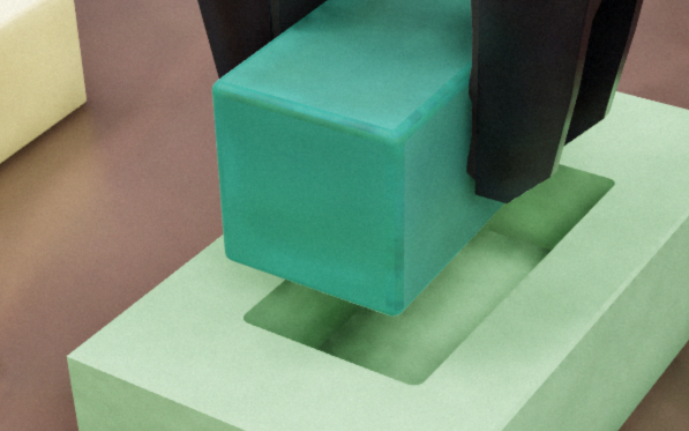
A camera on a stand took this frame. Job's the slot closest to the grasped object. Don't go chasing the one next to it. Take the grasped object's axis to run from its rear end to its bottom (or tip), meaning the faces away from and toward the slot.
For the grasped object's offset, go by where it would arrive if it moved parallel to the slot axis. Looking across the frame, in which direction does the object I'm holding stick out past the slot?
To the left.

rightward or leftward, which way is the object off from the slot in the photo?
leftward

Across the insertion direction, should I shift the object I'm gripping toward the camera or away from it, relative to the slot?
I should shift it toward the camera.

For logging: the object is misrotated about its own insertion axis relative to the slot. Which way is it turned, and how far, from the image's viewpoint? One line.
counterclockwise 2 degrees

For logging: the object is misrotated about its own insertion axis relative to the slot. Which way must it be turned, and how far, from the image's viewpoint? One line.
clockwise 2 degrees
